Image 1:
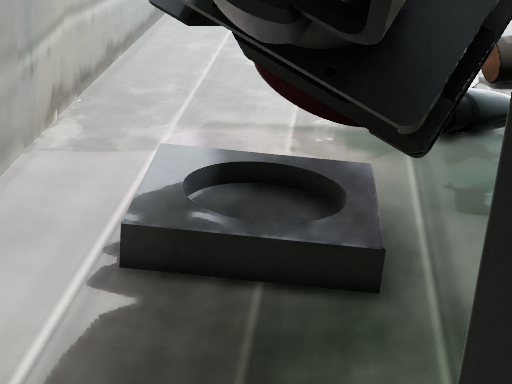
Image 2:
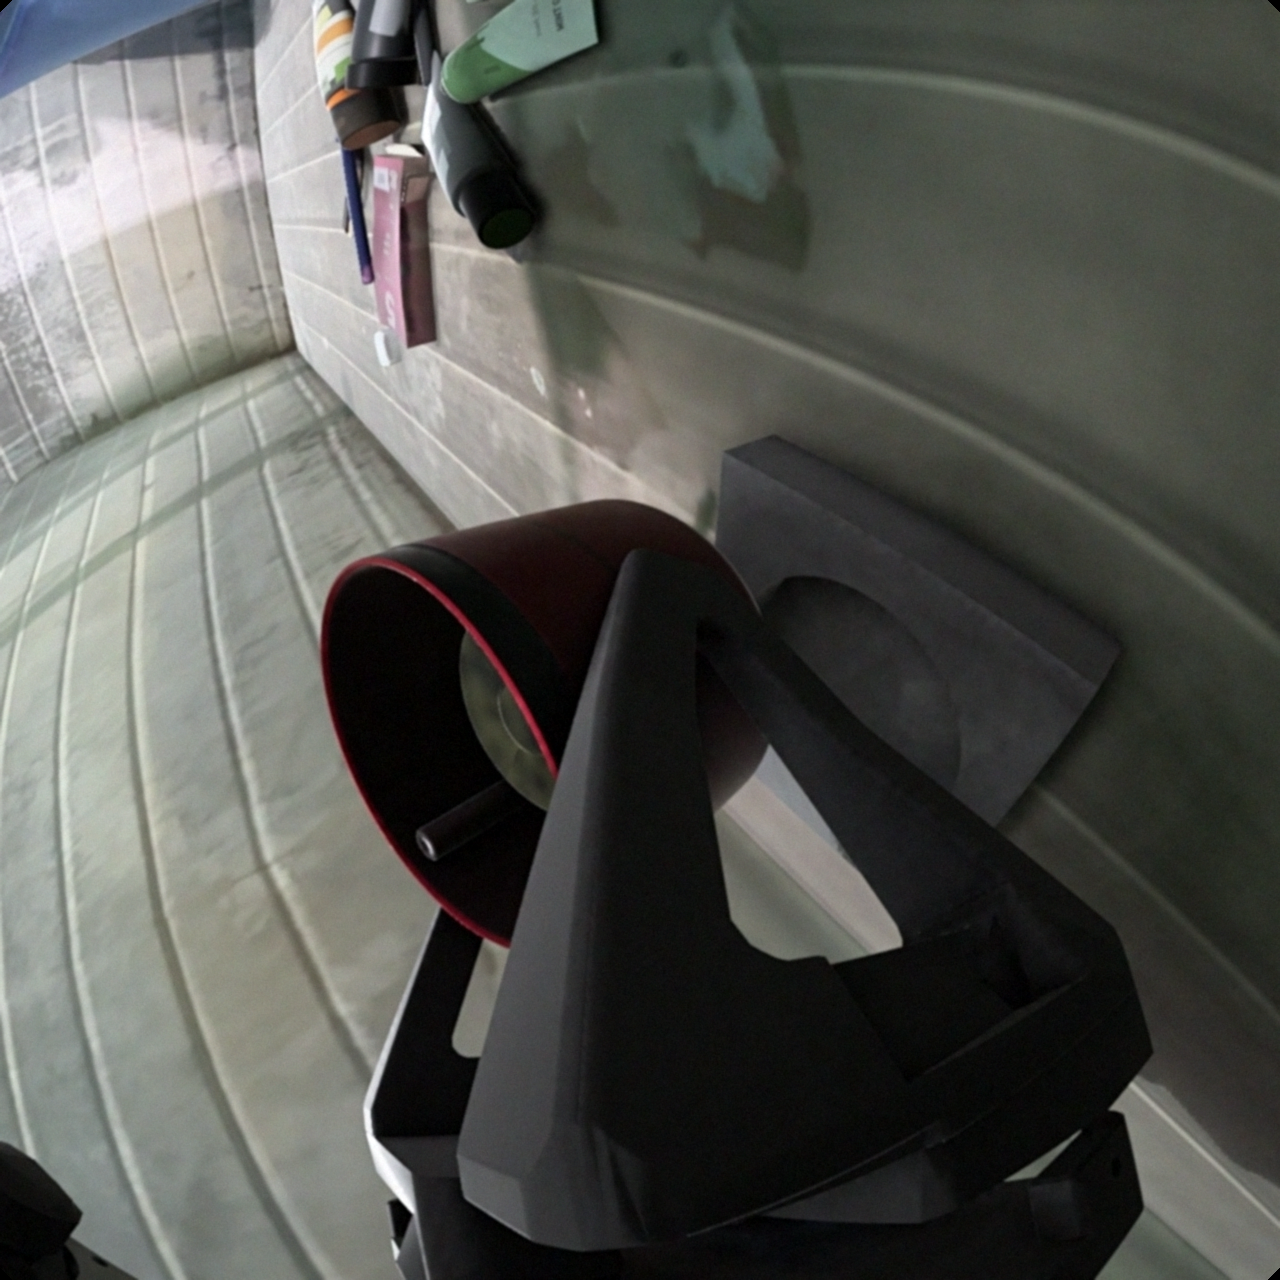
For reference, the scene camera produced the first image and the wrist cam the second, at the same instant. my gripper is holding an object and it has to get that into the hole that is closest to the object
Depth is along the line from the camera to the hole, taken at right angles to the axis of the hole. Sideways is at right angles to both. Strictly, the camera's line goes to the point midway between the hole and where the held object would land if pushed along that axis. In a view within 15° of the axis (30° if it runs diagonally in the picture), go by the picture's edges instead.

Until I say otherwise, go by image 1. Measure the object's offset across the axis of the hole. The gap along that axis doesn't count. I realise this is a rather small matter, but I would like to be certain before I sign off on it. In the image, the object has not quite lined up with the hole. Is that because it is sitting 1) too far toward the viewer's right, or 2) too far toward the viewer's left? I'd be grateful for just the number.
1

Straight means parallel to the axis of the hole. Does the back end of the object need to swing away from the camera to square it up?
Yes

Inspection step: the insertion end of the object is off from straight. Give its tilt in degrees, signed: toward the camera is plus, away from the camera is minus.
-13°

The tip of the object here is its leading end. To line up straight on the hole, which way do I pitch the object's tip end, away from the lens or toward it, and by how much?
Toward the lens, 13°

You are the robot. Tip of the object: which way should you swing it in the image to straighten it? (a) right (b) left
a

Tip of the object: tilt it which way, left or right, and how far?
17° to the right

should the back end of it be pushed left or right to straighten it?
left

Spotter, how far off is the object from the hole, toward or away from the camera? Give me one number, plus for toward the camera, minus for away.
-26.7 mm

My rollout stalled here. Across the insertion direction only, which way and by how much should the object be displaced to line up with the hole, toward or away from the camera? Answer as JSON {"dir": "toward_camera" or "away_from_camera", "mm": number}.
{"dir": "toward_camera", "mm": 26.7}

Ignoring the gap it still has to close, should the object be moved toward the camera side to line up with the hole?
Yes
